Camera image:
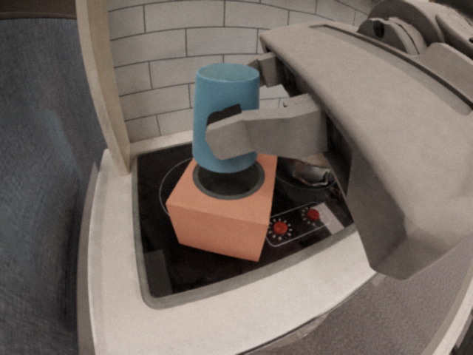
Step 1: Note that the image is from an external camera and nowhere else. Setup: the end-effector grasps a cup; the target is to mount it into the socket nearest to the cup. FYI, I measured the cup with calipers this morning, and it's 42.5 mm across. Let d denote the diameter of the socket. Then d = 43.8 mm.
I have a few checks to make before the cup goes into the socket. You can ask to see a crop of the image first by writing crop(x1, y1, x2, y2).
crop(120, 10, 360, 250)
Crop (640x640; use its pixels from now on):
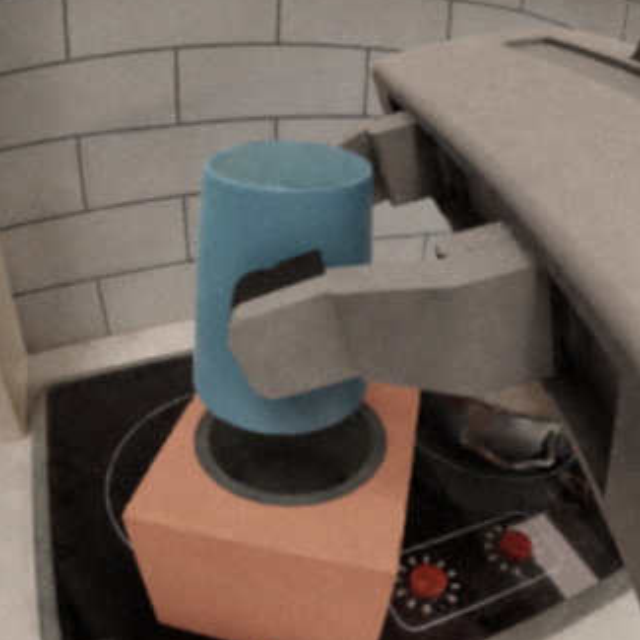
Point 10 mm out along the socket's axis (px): (290,403)
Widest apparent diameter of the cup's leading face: 176 px
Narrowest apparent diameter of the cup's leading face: 112 px
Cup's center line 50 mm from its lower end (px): (287,171)
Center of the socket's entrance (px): (290,433)
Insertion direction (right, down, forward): [-0.04, 0.74, 0.67]
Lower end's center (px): (281,372)

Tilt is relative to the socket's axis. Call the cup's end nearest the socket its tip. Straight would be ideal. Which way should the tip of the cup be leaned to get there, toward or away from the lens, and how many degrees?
Toward the lens, 4.8°
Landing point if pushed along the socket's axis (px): (281,434)
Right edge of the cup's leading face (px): (368,375)
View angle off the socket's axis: 49.1°
